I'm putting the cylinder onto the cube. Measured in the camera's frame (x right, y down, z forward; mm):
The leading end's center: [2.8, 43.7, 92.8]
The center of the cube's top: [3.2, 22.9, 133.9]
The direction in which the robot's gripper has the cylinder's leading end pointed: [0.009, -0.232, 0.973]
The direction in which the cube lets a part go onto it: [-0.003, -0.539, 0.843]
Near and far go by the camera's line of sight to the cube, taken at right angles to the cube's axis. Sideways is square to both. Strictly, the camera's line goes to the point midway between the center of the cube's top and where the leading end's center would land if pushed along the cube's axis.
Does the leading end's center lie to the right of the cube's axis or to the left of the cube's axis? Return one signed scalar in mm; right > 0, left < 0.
0
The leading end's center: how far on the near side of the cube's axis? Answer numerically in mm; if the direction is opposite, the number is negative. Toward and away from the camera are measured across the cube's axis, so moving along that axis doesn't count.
5
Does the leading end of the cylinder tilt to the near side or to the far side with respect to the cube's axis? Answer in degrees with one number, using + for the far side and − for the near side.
19
